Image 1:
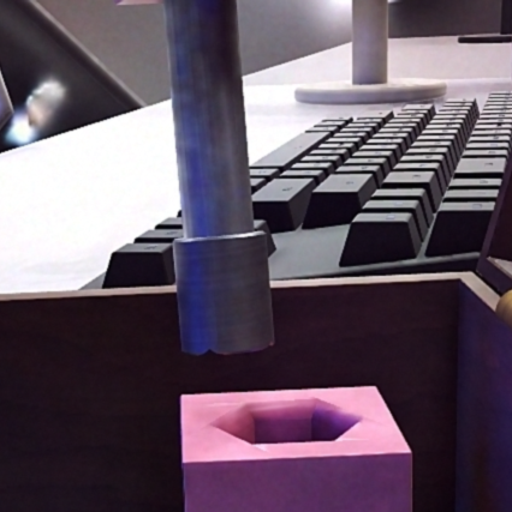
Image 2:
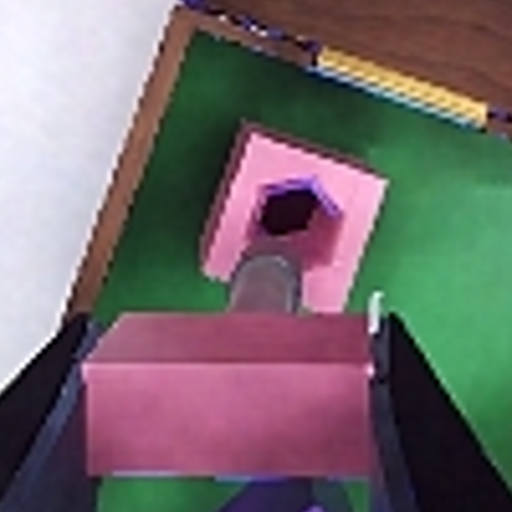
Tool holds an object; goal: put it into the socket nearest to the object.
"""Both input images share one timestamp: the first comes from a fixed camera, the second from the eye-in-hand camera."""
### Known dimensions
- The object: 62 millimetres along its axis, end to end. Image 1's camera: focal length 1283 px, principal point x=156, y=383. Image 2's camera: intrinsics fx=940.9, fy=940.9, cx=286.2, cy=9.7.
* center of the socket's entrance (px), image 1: x=286, y=420
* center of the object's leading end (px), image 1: x=228, y=349
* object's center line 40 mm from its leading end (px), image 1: x=200, y=16
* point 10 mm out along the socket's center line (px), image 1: x=284, y=341
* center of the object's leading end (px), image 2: x=270, y=269
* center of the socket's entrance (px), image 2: x=295, y=226
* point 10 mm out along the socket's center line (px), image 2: x=302, y=239
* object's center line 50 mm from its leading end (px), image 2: x=239, y=378
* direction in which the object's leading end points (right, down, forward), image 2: [0.05, 0.03, 1.00]
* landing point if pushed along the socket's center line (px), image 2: x=266, y=257
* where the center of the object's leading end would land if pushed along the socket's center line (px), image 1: x=230, y=415
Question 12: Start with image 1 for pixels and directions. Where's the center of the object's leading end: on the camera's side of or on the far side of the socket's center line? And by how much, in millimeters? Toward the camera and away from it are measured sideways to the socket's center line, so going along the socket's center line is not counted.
far side, 2.7 mm
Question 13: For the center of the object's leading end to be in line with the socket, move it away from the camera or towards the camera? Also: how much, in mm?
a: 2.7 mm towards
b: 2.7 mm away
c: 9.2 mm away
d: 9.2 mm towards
a
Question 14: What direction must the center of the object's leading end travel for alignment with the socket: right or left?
right
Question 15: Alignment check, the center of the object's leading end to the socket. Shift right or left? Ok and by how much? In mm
right, 6.8 mm
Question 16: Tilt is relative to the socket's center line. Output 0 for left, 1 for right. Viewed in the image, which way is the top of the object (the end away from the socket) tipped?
0
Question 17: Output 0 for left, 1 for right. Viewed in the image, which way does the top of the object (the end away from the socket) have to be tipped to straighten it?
1
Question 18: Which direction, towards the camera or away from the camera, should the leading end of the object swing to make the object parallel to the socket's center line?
away
